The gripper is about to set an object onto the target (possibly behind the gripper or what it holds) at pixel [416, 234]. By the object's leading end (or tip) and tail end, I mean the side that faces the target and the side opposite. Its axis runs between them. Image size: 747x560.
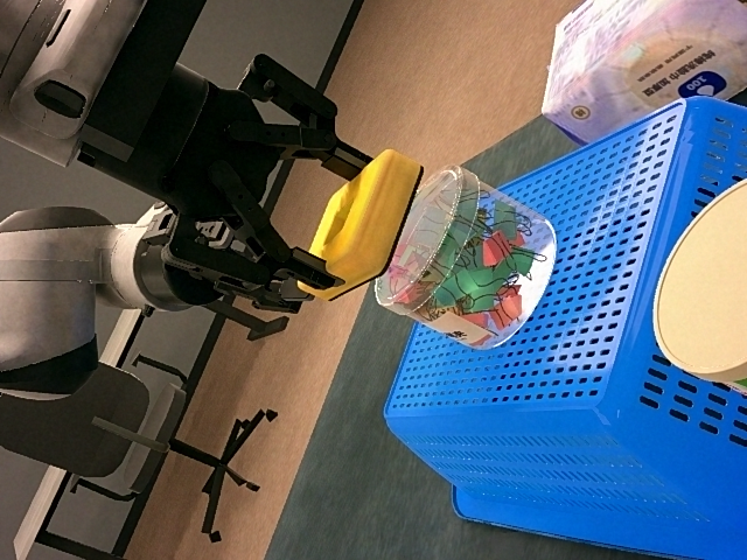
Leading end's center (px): (374, 238)
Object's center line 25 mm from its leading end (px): (338, 221)
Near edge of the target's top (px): (441, 246)
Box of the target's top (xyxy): [375, 163, 462, 306]
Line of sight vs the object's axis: 76°
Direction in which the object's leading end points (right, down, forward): [0.88, 0.41, 0.25]
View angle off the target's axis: 71°
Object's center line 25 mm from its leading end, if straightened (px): (339, 220)
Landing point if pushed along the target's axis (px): (400, 252)
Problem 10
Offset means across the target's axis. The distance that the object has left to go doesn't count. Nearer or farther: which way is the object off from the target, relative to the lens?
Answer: Farther
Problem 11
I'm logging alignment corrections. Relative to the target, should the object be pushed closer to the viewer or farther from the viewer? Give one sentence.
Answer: It should be pushed closer to the viewer.
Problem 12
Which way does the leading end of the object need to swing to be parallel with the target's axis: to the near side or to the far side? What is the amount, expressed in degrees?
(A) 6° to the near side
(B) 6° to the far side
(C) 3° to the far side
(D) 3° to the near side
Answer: C
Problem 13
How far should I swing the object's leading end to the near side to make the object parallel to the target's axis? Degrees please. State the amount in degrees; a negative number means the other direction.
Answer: -3
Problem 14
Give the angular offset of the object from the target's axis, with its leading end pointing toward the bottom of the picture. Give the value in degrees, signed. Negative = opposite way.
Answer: -2
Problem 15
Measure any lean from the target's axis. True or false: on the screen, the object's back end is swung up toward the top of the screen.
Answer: False
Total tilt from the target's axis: 3°
